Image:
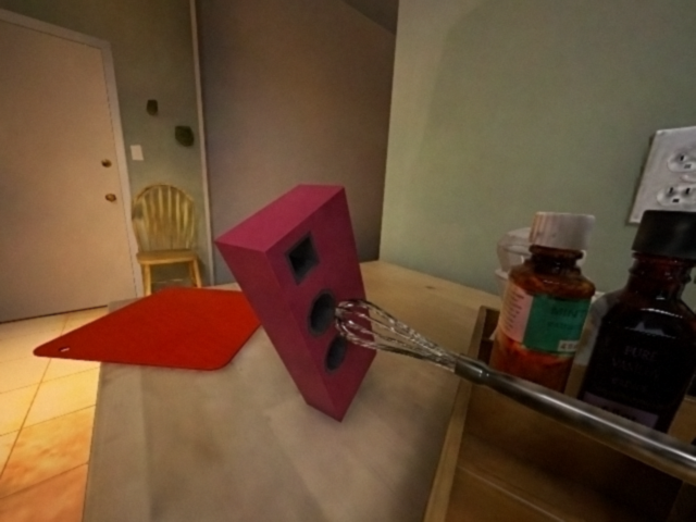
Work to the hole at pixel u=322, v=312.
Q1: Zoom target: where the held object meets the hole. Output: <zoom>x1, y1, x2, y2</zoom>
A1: <zoom>200, 170, 480, 450</zoom>
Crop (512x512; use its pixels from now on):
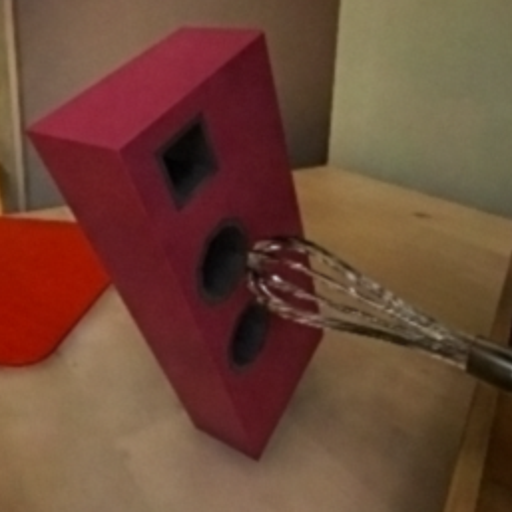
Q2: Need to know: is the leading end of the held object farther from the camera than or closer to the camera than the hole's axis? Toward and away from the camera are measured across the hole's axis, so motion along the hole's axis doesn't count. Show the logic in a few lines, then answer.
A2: Leading end at (251, 258), hole at (224, 261)
Gap along the axis ≈ 15.7 mm
Pushed straight in, it lands at (203, 243)
Its miss has a component of 25.7 px closer to the camera
Scale that way ≈ 1.93 px/mm
Offset = 25.7 / 1.93 = 13.3 mm
Answer: Closer
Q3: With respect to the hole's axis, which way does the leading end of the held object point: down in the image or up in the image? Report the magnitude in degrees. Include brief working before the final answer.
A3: Leading end at (251, 258)
50 mm back along its center line: (445, 341)
If it were straight, that would be at (452, 322)
The difference has a component of 20.7 px down in the image
At about 4.99 px/mm, that's 20.7 / 4.99 = 4.1 mm
Its tail end leans asin(4.1 / 50) = 5° that way, so its leading end points up in the image
Answer: Up, 5°
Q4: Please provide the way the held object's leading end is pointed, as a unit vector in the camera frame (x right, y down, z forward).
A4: [-0.81, -0.24, 0.53]
